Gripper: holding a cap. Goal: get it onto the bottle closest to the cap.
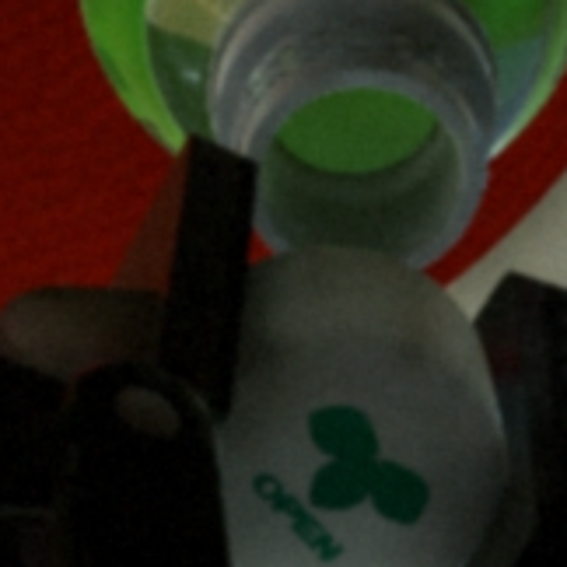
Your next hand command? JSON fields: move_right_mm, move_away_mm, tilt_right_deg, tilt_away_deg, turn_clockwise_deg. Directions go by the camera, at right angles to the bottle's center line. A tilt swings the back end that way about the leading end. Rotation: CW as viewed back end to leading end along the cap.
{"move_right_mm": 5.9, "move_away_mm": -3.6, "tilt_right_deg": -1, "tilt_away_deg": 3, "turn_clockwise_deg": 0}
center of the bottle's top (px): (362, 179)
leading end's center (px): (324, 388)
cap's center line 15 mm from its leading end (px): (335, 474)
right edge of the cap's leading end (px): (486, 369)
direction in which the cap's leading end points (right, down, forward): [-0.10, -0.48, 0.87]
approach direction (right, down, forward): [-0.09, -0.53, 0.85]
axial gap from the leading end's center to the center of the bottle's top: 33 mm
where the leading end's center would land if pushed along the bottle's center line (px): (310, 216)
